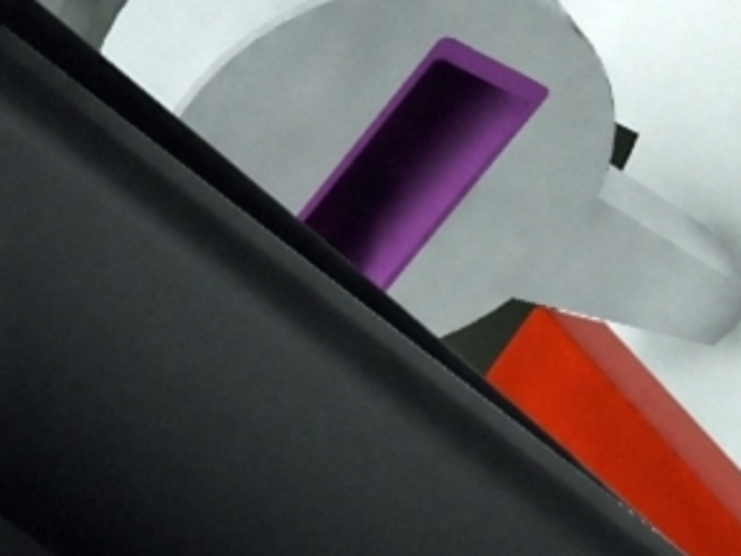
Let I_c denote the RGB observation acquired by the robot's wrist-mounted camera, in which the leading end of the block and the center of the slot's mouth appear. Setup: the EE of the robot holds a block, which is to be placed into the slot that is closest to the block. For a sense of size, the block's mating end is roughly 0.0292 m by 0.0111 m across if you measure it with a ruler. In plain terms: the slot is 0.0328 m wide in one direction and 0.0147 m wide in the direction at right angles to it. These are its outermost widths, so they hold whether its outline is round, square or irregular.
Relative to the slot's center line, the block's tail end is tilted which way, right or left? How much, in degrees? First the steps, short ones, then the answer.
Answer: Leading end at (490, 420)
10 mm back along its center line: (545, 484)
If it were straight, that would be at (534, 489)
The difference has a component of 12.1 px right
At about 10.25 px/mm, that's 12.1 / 10.25 = 1.2 mm
Its tail end leans asin(1.2 / 10) = 7° that way, so its leading end points left
Answer: right, 7°
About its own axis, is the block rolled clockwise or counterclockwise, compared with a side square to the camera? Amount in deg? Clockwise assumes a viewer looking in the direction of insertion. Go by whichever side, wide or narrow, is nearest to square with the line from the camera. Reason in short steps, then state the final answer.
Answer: Across its leading end, its midline runs from (413, 525) to (571, 310)
Square to the camera, that would run from (373, 510) to (603, 332)
So it's rolled about 27° counterclockwise
Answer: counterclockwise, 27°
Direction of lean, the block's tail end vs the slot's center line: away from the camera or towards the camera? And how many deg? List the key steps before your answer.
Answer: If it were straight, the block would be seen about 53° from end-on
It's seen about 56° from end-on
Its tail end leans 56 - 53 = 3° away from the camera, so its leading end points towards the camera
Answer: away, 3°
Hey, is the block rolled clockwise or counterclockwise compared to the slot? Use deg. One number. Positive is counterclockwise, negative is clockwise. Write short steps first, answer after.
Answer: Across its leading end, its midline runs from (413, 525) to (571, 310)
Matched to the slot, that would run from (411, 525) to (573, 310)
So it's rolled about 1° counterclockwise
Answer: 1
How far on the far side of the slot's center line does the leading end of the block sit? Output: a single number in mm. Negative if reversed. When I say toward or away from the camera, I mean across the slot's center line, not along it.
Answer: -3.7
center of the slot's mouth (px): (399, 186)
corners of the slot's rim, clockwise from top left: (436, 54), (531, 103), (365, 304), (262, 272)
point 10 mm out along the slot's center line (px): (435, 242)
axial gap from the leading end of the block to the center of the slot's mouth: 37.6 mm
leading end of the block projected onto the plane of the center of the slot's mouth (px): (345, 188)
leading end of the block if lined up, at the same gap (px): (545, 412)
